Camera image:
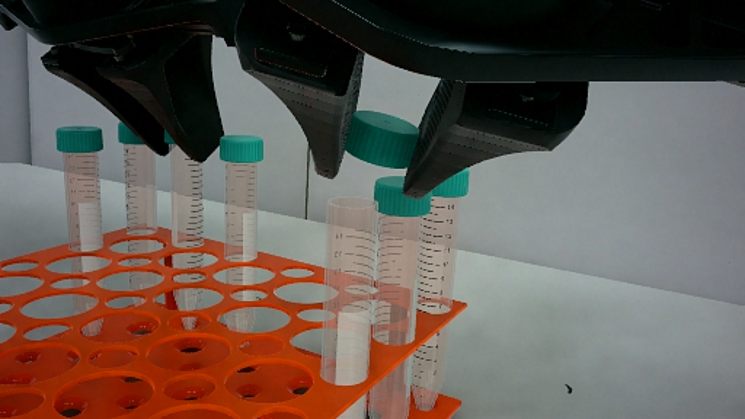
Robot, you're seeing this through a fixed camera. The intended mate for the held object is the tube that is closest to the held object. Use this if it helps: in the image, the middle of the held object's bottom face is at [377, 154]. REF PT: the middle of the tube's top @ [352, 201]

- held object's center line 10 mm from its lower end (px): [386, 123]
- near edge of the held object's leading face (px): [376, 165]
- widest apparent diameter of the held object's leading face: 72 px
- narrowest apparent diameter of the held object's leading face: 20 px
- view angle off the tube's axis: 76°
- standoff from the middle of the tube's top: 17.8 mm
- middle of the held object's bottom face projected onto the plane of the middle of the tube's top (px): [374, 212]
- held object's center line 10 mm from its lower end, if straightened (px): [379, 121]
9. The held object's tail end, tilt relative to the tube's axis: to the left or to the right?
right
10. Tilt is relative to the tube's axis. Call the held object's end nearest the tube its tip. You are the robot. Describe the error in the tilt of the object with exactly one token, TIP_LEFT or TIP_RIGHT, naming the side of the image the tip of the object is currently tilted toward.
TIP_LEFT
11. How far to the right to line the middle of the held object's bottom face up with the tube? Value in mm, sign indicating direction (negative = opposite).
-7.0
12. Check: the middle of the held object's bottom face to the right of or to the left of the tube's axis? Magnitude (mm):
right, 7.0 mm
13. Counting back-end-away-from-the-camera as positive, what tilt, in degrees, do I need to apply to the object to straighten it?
7 degrees
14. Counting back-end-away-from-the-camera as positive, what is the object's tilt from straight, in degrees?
-7 degrees
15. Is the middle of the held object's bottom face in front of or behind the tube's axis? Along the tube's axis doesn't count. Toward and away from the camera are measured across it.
in front
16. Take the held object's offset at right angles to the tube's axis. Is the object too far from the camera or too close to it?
Too close to the camera, by 11.9 mm.
